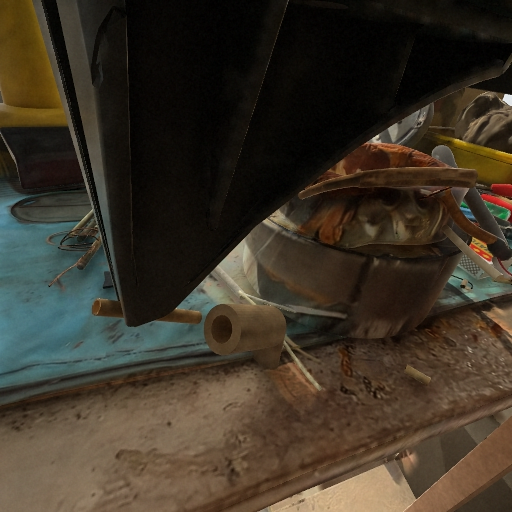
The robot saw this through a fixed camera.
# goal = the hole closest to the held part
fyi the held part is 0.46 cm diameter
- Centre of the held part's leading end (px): (197, 317)
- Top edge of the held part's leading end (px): (198, 311)
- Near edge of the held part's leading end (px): (202, 317)
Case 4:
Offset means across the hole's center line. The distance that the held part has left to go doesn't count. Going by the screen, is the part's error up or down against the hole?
The error is up on the screen.
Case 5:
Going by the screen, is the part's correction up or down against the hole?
The correction is down on the screen.
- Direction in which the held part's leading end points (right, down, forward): [0.58, 0.24, 0.77]
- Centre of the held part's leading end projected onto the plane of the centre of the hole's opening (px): (200, 317)
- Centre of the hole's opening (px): (221, 329)
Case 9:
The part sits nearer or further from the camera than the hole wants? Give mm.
Further, 9.8 mm.
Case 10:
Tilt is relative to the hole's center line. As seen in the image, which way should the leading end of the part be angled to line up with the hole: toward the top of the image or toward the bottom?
top
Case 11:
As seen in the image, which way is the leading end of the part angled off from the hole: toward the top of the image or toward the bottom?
bottom
